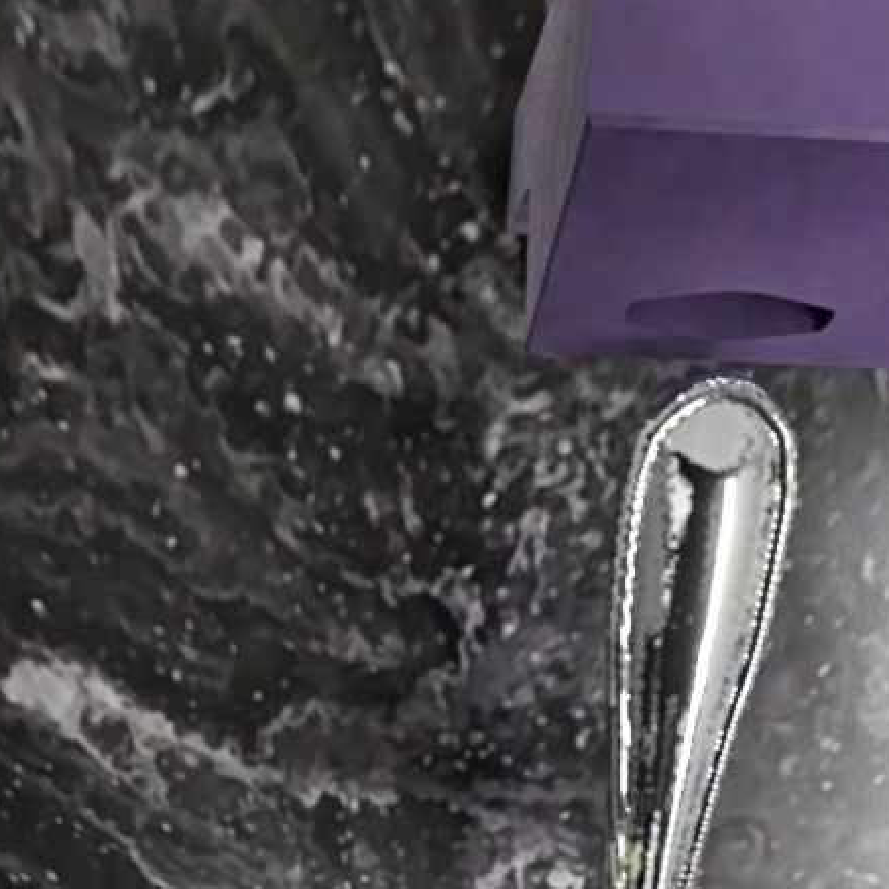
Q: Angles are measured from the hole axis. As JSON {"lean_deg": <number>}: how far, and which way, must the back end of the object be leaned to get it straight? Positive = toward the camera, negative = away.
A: {"lean_deg": 26}
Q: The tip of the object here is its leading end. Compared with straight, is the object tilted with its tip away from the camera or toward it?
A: It's tilted with its tip toward the camera.
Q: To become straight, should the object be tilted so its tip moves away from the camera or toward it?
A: It should be tilted so its tip moves away from the camera.
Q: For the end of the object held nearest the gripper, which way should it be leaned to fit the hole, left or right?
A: right
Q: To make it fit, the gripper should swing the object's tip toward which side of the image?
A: Left
